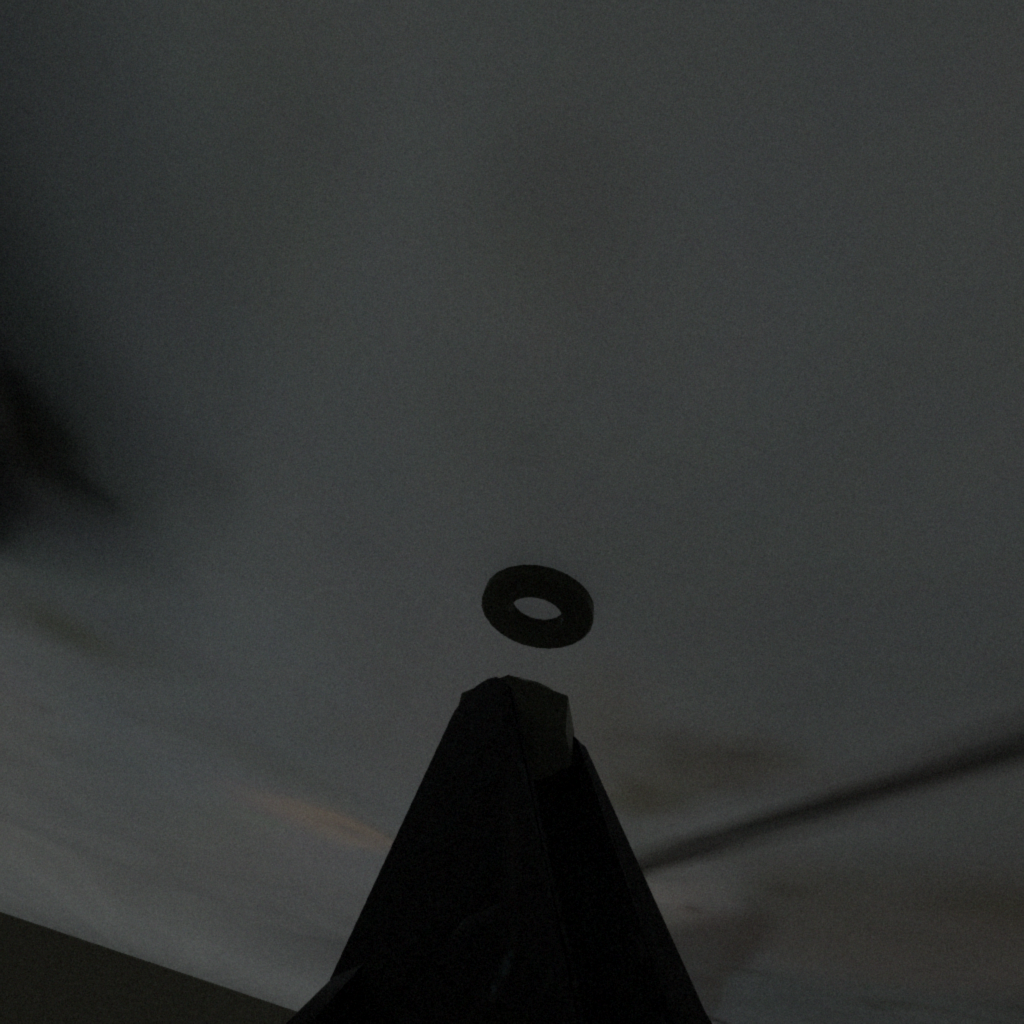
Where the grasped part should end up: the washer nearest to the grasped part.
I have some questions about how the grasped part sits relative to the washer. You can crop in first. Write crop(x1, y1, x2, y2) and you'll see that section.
crop(380, 510, 630, 760)
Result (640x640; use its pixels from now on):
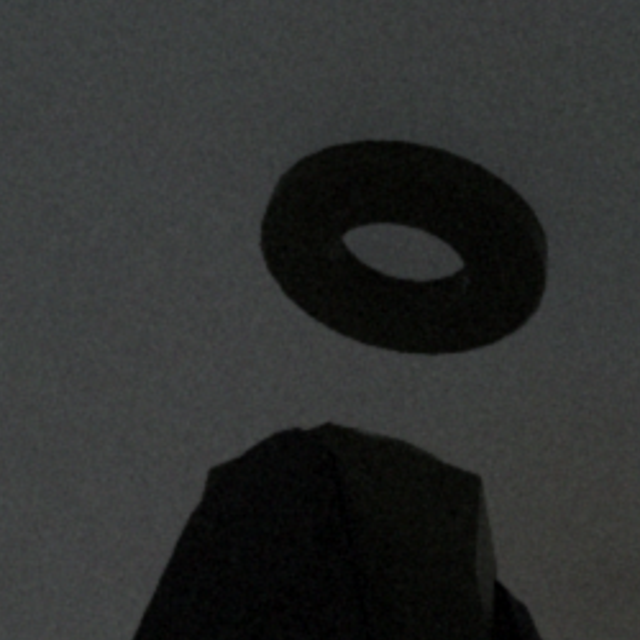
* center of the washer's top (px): [398, 270]
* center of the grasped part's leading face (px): [357, 504]
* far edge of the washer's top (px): [381, 352]
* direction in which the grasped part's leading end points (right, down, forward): [0.14, -0.59, 0.80]
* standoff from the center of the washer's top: 14.3 mm
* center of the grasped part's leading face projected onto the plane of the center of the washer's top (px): [403, 287]
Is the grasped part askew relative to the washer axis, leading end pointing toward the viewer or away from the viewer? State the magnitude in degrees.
4.2 degrees away
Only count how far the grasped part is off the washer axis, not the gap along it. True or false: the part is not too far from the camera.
False
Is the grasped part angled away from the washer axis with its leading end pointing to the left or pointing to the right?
left
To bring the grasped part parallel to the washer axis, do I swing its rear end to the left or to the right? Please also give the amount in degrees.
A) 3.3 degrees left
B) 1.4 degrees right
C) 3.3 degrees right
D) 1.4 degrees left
A
